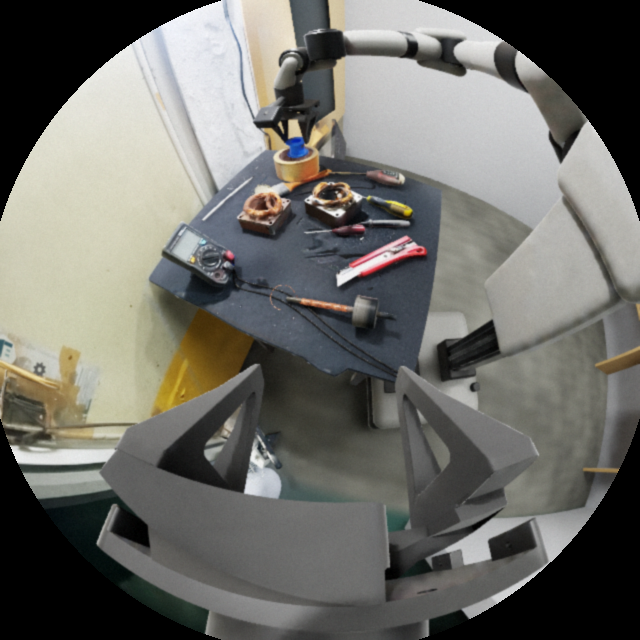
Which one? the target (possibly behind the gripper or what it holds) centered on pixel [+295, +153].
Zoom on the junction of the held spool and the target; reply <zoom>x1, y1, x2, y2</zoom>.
<zoom>250, 120, 350, 220</zoom>
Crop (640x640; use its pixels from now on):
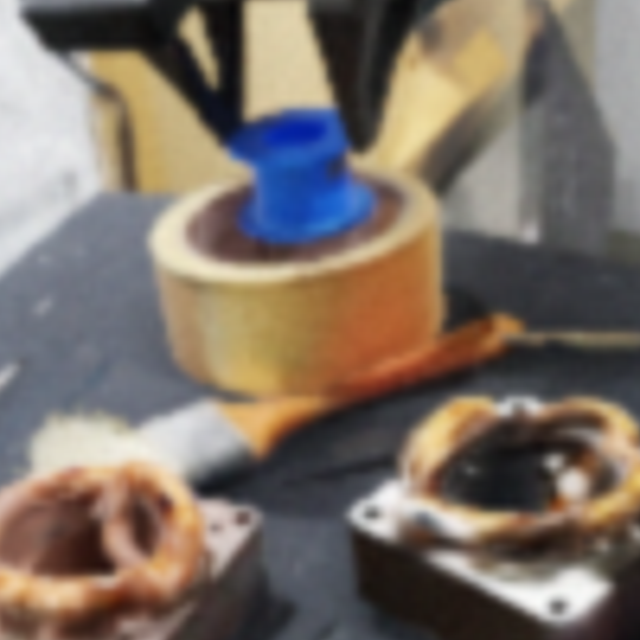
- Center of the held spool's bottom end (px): (306, 211)
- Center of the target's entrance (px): (292, 216)
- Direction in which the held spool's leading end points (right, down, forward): [0.06, 0.36, 0.93]
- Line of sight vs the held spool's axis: 63°

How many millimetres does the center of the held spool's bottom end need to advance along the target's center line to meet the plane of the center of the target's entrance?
Hard to tell from this far: probably 0 to 39 mm. A closer look would settle it.
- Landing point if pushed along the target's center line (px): (307, 213)
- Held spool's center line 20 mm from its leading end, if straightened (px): (301, 165)
